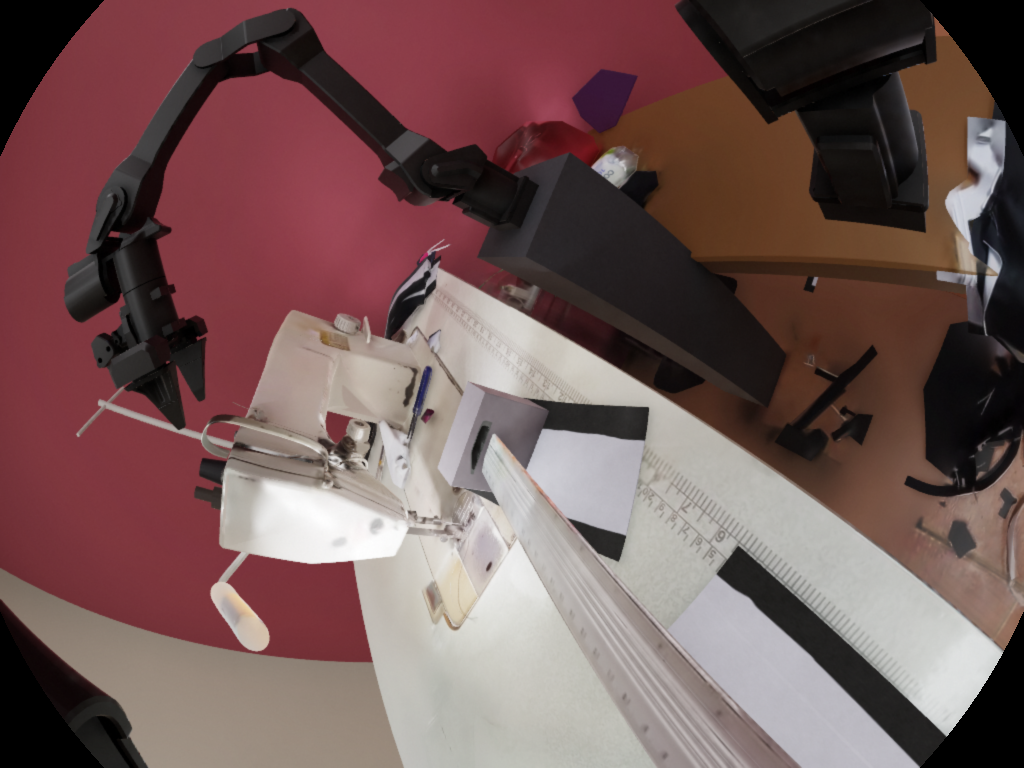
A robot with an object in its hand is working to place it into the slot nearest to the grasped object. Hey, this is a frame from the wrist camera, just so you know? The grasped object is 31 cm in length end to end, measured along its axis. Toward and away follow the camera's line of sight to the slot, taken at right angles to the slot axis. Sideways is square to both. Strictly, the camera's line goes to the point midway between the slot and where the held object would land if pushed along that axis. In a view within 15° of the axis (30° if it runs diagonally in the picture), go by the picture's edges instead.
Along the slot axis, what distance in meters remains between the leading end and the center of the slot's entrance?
0.0048 m

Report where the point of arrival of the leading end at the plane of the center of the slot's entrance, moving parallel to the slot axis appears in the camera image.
(484, 449)

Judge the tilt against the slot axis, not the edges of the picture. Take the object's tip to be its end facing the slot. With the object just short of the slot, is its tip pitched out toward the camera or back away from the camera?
Back away from the camera

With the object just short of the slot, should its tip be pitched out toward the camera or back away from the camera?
Out toward the camera

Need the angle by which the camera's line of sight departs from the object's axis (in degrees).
21°

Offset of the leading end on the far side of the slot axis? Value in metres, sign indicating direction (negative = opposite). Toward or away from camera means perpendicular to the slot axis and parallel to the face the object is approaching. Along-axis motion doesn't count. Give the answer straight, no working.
0.0057

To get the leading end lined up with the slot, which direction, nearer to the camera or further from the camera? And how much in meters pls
nearer, 0.0057 m

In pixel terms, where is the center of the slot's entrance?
(477, 447)

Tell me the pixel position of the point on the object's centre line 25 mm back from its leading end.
(495, 464)

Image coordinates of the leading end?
(487, 452)
